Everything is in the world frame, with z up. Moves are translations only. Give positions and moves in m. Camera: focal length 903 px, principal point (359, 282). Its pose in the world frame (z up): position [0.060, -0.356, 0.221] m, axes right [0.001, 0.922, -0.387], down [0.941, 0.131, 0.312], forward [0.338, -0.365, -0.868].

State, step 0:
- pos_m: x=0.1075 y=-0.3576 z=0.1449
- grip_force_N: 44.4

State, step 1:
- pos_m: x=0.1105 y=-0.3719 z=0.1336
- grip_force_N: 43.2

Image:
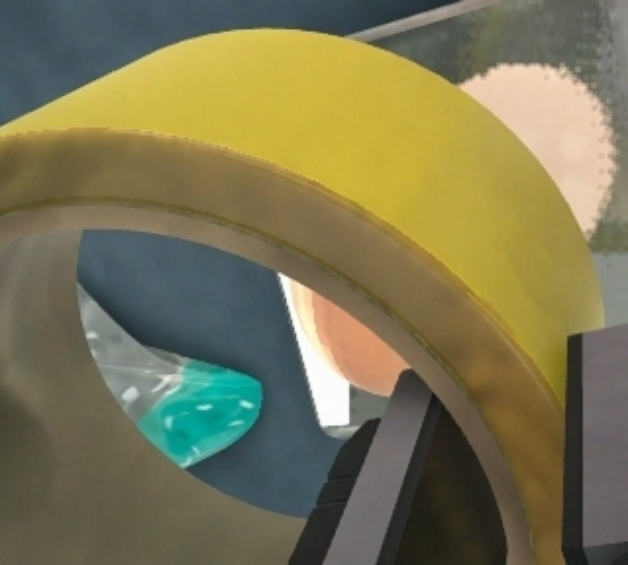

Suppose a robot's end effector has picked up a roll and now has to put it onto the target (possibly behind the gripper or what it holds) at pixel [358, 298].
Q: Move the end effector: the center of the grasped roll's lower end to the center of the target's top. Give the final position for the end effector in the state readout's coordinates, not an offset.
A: x=0.1133 y=-0.3712 z=0.1074
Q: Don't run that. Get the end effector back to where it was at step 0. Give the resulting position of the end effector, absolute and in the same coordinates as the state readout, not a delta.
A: x=0.1075 y=-0.3576 z=0.1449
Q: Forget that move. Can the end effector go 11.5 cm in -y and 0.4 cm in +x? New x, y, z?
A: x=0.1145 y=-0.4869 z=0.1336
